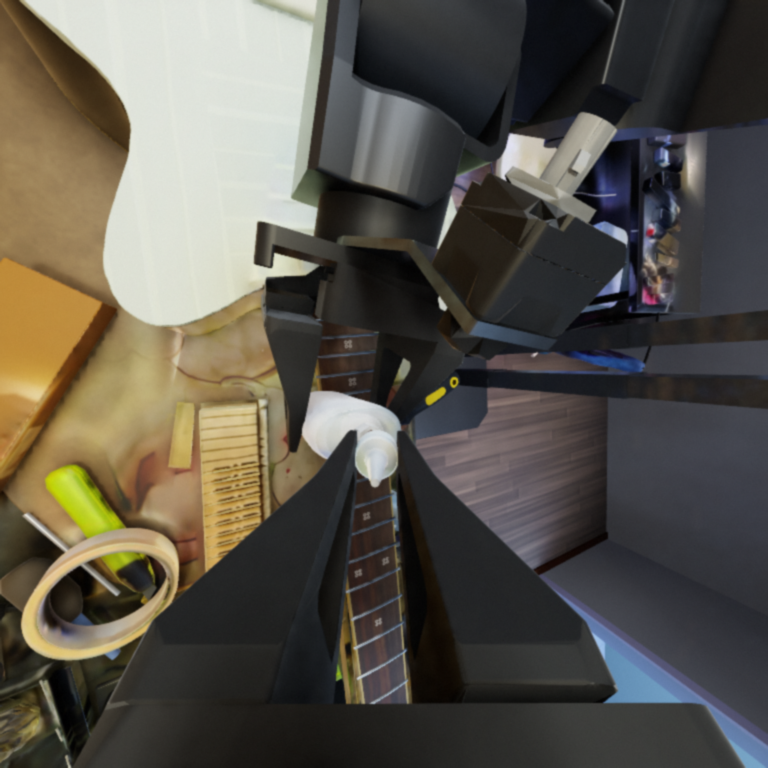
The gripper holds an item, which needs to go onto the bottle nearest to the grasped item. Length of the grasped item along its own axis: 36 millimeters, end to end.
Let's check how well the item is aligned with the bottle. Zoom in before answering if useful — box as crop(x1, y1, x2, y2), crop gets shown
crop(340, 360, 510, 530)
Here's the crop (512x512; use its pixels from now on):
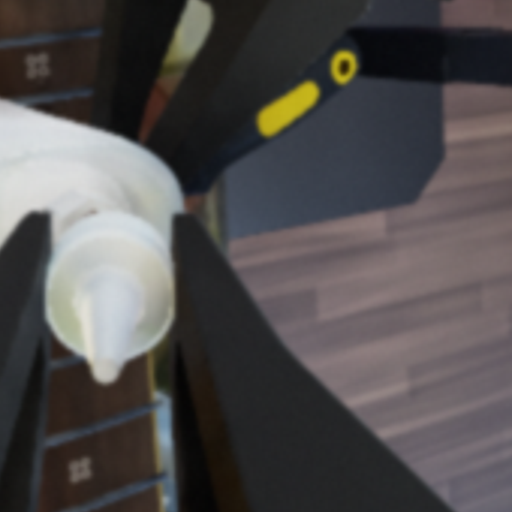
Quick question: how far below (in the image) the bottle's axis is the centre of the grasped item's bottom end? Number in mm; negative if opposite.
2.6
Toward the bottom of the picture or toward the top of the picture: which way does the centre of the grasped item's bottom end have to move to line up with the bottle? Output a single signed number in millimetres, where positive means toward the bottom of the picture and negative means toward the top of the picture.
-2.6
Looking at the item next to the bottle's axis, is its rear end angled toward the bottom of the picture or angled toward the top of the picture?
up
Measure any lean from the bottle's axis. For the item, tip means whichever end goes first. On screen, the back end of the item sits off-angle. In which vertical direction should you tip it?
Down
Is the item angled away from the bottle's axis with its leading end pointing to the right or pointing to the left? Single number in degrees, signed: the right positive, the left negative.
24
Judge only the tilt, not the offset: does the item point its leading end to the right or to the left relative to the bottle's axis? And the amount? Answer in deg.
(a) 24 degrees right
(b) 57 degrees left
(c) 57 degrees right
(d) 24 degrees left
a
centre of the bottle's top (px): [95, 243]
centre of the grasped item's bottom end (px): [111, 273]
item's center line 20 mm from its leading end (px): [108, 319]
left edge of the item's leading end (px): [48, 275]
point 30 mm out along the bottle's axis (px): [204, 309]
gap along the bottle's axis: 6.0 mm
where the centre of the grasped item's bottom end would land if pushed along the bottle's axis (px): [93, 262]
